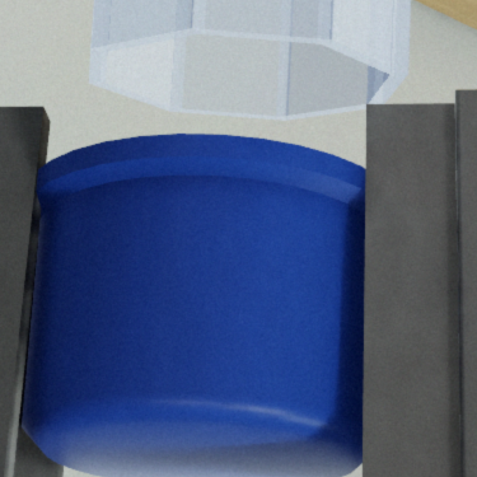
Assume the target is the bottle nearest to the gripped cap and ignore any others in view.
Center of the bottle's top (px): (242, 79)
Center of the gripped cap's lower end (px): (212, 208)
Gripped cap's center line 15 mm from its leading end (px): (204, 368)
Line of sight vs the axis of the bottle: 74°
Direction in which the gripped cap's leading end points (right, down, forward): [0.04, -0.93, 0.36]
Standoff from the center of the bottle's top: 8.9 mm
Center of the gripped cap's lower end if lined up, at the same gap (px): (236, 182)
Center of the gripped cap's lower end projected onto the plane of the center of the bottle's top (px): (218, 113)

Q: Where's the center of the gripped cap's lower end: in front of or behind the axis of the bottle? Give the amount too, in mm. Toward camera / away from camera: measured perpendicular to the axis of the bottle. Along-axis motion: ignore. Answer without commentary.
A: 11.9 mm behind

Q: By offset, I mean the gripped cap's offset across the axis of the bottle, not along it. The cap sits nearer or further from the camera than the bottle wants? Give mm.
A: Further, 11.9 mm.

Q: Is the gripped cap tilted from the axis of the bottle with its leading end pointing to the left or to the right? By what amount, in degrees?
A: 1° left

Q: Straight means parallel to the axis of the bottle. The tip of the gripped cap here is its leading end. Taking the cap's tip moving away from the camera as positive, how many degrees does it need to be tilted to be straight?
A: -10°

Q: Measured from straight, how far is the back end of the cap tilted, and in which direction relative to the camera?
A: 10°, toward the camera
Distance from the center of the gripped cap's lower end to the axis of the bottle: 12.1 mm
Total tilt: 10°
